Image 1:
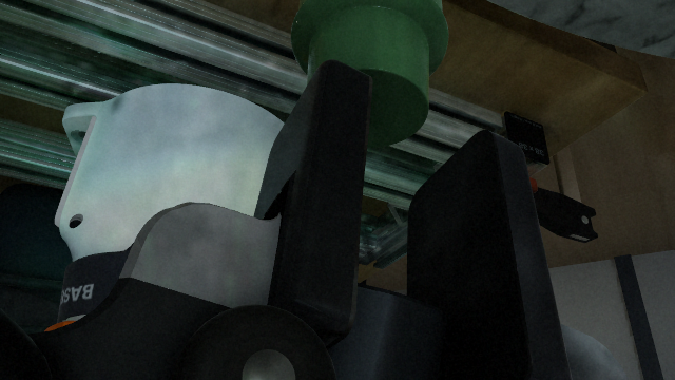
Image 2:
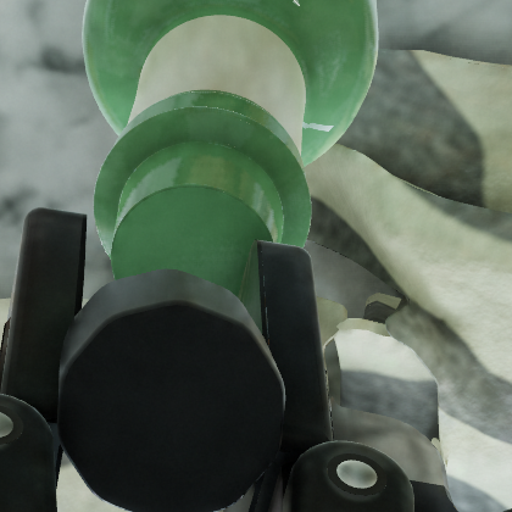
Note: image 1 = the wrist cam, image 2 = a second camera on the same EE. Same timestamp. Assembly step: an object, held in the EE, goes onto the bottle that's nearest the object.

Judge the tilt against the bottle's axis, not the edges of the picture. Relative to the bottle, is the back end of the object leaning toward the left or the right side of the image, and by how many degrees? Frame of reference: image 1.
Toward the left side, 11 degrees

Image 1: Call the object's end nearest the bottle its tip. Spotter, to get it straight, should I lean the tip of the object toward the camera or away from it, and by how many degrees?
Away from the camera, 9°

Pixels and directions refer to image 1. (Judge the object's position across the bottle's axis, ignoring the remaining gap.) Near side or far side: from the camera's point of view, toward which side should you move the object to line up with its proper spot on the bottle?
Near side

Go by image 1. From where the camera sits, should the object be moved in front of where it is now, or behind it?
in front

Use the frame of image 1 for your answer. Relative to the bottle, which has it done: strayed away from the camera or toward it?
away
